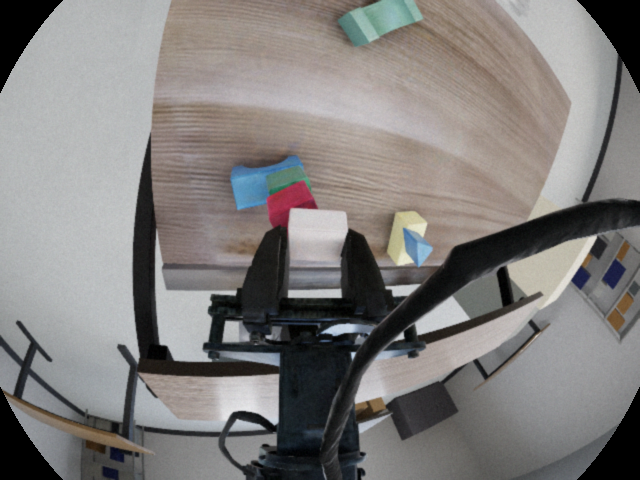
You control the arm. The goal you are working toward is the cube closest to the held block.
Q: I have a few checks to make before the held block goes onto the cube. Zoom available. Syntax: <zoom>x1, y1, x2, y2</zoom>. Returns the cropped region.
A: <zoom>230, 130, 390, 290</zoom>
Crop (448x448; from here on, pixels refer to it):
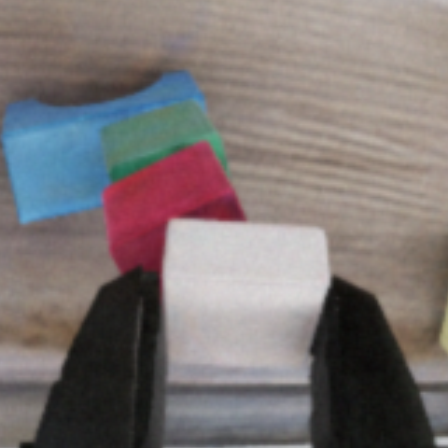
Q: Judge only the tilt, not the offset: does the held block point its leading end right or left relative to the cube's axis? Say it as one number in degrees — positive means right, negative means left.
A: 19
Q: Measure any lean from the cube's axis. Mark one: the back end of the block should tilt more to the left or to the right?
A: right
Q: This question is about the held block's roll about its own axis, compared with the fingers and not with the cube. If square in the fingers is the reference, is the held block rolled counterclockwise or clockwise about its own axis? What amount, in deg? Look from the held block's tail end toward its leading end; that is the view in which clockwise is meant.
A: Clockwise, 1°
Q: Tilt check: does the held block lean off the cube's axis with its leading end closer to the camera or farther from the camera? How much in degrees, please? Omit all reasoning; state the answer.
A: Closer, 13°
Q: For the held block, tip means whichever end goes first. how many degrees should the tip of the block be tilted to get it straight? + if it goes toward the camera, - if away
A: -13°
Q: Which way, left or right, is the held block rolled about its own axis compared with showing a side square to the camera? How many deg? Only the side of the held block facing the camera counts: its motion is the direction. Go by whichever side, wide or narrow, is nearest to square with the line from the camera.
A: Right, 4°
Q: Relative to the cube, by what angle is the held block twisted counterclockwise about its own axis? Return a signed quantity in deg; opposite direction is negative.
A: -23
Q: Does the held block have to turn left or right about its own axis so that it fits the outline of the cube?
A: Left
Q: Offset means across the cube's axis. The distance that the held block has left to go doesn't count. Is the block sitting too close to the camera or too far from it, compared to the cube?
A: Too close
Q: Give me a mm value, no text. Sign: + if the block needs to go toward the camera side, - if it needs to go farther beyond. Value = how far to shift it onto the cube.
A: -2
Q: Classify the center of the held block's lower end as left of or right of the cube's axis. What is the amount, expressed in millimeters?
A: Right, 9 mm
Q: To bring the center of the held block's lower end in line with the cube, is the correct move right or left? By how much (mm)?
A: Left, 9 mm
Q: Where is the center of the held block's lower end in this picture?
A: (241, 268)
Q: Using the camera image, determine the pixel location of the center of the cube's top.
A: (196, 272)
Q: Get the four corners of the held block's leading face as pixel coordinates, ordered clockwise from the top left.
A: (167, 215), (325, 225), (303, 314), (168, 307)
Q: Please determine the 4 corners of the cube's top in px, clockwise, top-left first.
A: (105, 248), (233, 188), (279, 294), (164, 347)
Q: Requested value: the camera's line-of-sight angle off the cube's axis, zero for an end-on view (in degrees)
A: 34°
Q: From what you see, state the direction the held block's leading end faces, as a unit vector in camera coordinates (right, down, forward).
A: [0.00, -0.80, 0.60]
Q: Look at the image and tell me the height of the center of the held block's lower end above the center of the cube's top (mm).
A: 8 mm
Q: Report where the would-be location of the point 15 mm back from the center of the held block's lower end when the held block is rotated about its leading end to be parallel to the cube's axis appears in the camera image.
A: (260, 309)
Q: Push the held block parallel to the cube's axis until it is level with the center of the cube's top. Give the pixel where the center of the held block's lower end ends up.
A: (232, 249)
